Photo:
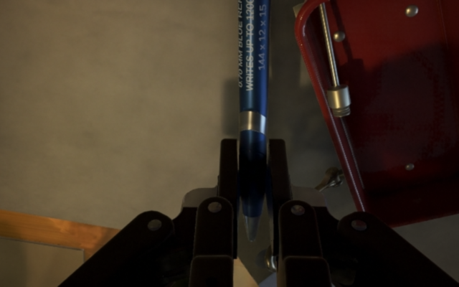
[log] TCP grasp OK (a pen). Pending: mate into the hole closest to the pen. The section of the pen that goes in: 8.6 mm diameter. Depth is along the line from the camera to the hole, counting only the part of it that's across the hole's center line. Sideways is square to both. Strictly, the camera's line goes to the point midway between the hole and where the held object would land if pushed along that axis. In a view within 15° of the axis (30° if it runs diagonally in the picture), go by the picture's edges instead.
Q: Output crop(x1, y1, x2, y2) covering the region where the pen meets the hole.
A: crop(170, 147, 310, 287)
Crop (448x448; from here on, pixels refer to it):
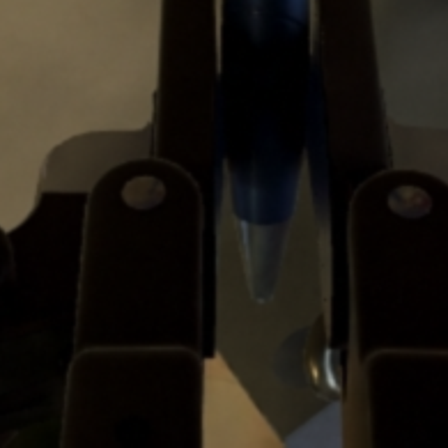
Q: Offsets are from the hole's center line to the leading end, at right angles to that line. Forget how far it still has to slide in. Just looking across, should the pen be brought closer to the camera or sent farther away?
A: closer
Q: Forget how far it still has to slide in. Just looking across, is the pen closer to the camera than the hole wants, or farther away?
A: farther away
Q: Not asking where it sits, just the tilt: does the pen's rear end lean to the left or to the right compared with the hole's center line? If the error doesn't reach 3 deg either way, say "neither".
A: Right
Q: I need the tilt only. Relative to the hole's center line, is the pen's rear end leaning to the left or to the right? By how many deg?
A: Right, 26.0 deg
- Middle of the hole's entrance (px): [306, 356]
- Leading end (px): [262, 297]
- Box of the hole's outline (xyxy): [272, 325, 342, 388]
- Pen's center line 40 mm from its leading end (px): [265, 39]
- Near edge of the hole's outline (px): [322, 379]
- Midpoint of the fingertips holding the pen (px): [264, 38]
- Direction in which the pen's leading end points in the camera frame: [0.01, 0.89, 0.45]
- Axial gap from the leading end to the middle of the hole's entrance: 7.8 mm
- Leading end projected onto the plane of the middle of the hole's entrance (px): [285, 333]
